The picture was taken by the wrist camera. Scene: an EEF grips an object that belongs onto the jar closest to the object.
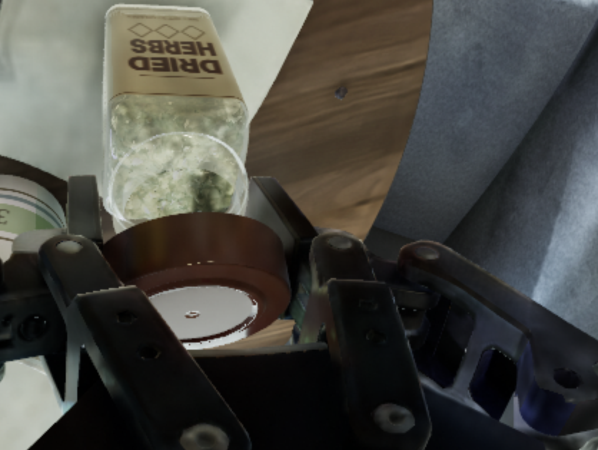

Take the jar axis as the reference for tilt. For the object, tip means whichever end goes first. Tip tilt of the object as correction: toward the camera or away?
As correction, the tip should be tilted 15° away from the camera.
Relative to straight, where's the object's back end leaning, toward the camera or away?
It's leaning away from the camera.
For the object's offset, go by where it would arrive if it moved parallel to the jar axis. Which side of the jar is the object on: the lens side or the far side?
the lens side
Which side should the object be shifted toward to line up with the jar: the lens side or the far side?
the far side
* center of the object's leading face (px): (187, 266)
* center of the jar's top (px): (182, 215)
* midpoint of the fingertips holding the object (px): (168, 208)
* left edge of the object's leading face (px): (92, 277)
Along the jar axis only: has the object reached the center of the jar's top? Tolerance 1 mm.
no
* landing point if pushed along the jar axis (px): (177, 195)
